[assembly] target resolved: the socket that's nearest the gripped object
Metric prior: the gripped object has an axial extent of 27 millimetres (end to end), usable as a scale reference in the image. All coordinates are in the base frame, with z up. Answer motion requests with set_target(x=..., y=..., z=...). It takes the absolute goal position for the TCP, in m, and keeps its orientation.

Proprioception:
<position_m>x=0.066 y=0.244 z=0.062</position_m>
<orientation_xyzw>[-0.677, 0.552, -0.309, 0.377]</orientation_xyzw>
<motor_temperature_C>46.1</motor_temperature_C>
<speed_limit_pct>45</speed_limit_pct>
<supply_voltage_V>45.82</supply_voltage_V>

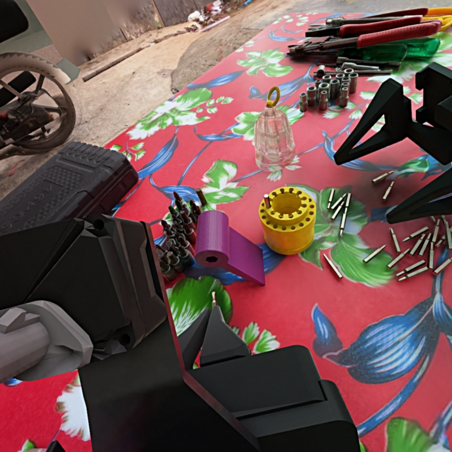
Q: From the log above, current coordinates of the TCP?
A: x=0.066 y=0.244 z=0.062
